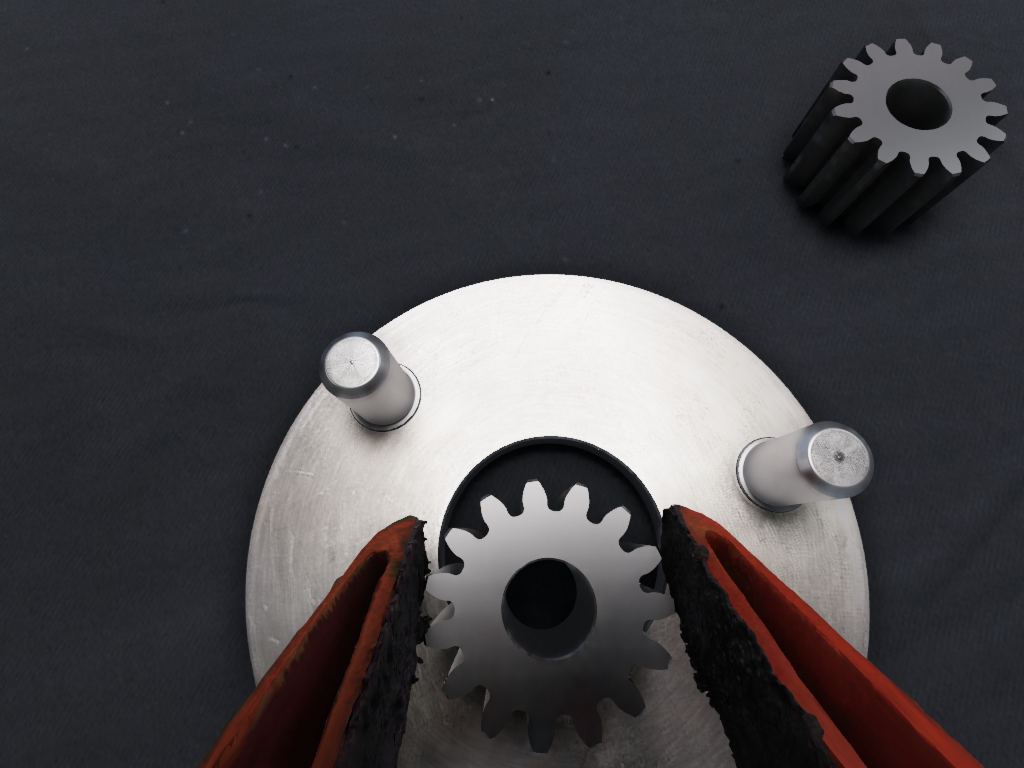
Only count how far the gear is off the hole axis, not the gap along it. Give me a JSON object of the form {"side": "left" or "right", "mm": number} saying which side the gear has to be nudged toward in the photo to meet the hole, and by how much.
{"side": "right", "mm": 2.9}
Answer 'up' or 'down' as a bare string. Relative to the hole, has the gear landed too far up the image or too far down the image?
down
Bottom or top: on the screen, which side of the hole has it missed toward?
bottom
